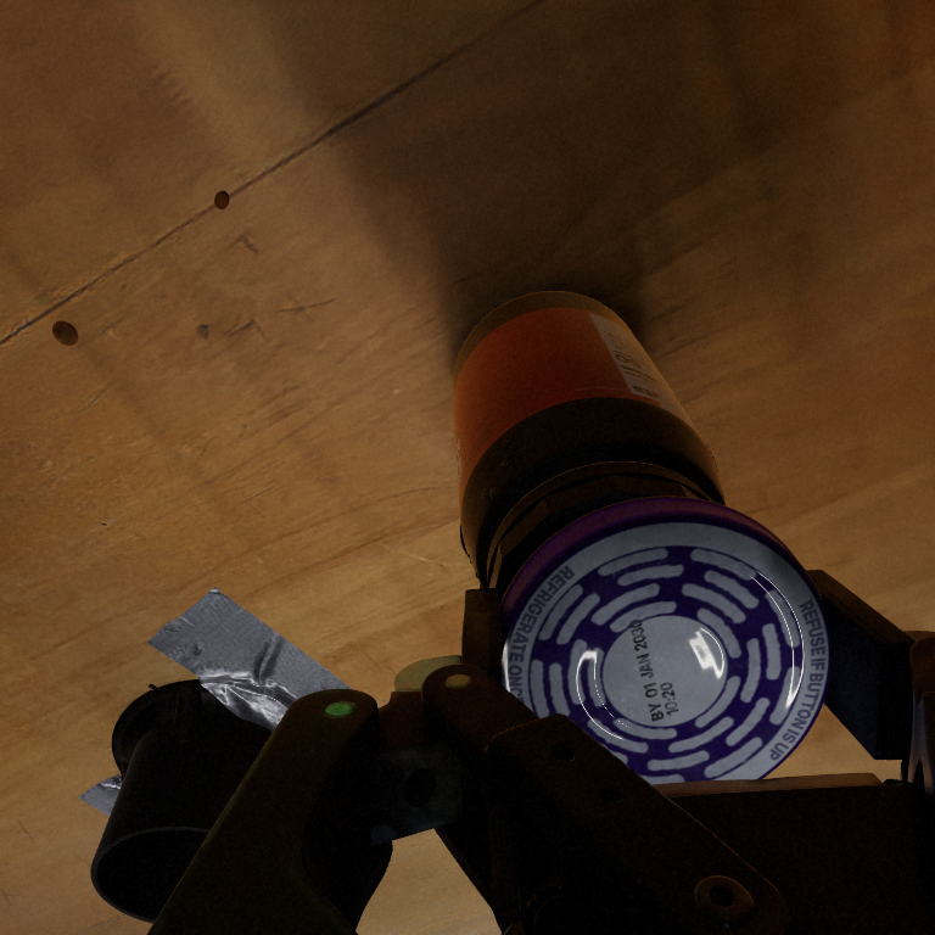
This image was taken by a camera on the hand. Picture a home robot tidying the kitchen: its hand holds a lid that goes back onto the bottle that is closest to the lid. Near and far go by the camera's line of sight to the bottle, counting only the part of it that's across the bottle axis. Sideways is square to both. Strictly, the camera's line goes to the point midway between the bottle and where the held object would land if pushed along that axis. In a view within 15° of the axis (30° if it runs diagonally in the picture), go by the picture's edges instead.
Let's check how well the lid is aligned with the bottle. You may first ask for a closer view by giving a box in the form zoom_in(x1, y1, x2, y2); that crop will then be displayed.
zoom_in(445, 340, 935, 830)
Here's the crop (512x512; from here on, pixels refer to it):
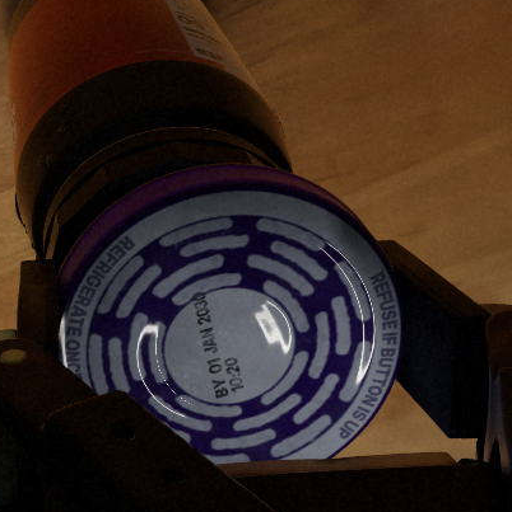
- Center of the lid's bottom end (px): [217, 324]
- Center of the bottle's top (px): [180, 271]
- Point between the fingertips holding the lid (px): [197, 280]
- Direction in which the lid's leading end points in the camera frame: [-0.01, -0.27, 0.96]
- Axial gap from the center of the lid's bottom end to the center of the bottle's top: 22.1 mm
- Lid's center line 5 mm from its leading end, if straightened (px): [224, 343]
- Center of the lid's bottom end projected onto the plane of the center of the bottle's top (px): [191, 252]
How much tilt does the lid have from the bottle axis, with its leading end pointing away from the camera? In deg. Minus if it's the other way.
14
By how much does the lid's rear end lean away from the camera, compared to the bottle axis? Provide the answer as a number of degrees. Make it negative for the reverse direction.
-14
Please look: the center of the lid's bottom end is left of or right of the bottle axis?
Right
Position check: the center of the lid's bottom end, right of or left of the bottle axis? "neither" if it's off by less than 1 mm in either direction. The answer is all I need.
Right
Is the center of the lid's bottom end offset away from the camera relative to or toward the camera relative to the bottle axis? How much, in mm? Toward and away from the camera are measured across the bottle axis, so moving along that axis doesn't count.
4.3 mm toward
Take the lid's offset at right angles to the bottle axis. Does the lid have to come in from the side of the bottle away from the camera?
No
